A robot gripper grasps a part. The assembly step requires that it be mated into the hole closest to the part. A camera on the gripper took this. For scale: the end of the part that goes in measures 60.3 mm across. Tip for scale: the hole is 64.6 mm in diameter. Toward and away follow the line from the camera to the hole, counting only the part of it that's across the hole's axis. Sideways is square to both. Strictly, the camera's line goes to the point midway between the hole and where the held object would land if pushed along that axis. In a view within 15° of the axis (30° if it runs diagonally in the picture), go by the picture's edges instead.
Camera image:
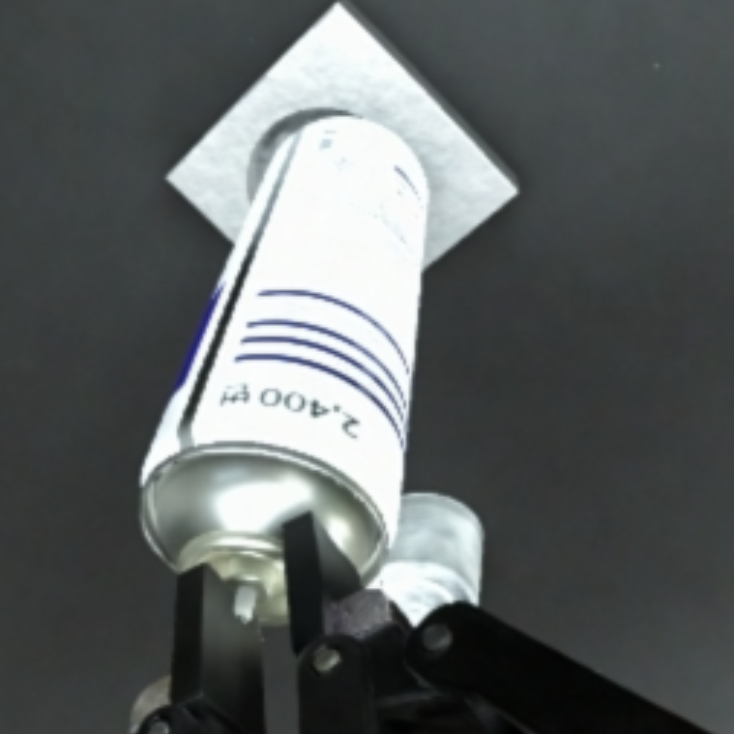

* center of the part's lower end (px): (347, 186)
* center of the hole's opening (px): (325, 187)
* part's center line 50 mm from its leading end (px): (329, 256)
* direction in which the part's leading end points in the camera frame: [0.13, -0.59, 0.80]
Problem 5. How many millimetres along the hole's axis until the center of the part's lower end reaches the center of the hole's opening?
Can't tell exactly at this size: roughly 0 to 20 mm. A closer look would settle it.
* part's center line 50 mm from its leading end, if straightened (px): (324, 235)
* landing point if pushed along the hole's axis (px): (352, 176)
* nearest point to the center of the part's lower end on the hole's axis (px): (320, 196)
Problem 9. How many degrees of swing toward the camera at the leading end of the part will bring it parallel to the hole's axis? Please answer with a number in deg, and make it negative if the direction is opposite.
-7
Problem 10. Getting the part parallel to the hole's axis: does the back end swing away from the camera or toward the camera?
toward
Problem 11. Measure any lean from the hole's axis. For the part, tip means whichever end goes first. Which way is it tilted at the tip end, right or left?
left
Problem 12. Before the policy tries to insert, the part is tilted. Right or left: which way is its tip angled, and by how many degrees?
Left, 6 degrees
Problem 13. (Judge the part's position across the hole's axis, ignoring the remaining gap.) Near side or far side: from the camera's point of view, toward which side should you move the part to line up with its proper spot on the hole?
Far side
